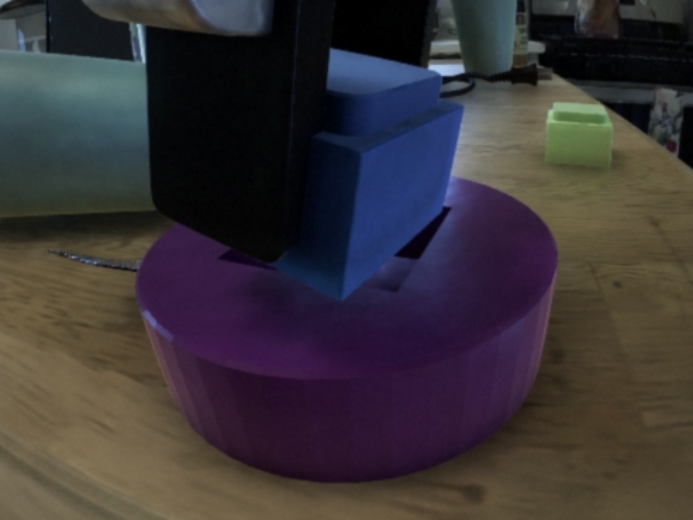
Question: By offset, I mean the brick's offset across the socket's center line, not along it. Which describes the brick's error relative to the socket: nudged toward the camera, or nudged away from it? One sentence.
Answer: It's nudged toward the camera.

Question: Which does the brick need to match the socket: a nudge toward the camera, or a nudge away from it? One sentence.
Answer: It needs a nudge away from the camera.

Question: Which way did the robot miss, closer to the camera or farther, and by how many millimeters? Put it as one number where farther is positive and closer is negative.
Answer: -16 mm

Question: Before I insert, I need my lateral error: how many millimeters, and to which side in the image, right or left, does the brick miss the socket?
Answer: 5 mm, left

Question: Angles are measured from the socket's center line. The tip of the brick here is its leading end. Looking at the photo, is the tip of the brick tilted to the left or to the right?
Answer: To the left.

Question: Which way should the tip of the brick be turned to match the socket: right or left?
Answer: Right

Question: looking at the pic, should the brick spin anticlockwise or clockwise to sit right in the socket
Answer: anticlockwise

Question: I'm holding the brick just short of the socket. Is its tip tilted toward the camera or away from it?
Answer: Away from the camera.

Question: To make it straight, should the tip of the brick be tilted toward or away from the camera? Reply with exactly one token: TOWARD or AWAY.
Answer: TOWARD

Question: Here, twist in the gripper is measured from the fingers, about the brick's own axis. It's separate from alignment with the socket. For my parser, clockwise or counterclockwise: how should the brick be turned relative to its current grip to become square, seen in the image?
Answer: counterclockwise

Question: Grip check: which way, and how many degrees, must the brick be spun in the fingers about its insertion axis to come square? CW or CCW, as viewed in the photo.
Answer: CCW 5.3°
